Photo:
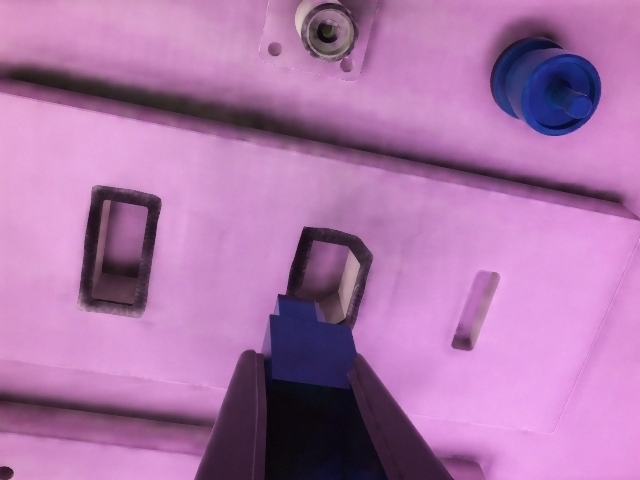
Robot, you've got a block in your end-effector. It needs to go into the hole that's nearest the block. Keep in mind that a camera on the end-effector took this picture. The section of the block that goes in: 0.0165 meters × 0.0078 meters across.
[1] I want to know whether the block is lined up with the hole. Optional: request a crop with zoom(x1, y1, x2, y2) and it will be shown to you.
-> zoom(160, 160, 450, 450)
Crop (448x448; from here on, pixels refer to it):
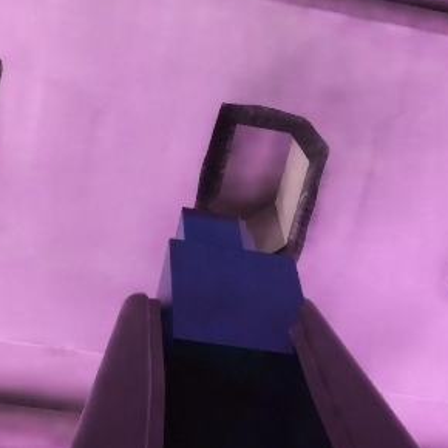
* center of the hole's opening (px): (259, 200)
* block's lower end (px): (203, 281)
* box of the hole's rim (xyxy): [205, 125, 309, 265]
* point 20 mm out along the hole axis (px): (279, 293)
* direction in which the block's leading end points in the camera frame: [-0.09, -0.41, 0.91]
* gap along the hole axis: 15.6 mm
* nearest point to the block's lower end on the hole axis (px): (274, 269)
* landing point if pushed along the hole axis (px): (195, 209)
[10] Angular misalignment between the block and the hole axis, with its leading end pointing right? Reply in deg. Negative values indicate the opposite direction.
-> 0
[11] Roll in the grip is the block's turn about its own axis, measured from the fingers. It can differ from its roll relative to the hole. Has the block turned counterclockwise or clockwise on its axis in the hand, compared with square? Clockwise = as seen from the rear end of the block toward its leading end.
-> clockwise
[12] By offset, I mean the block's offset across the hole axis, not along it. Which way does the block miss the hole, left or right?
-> left
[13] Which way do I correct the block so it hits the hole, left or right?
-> right
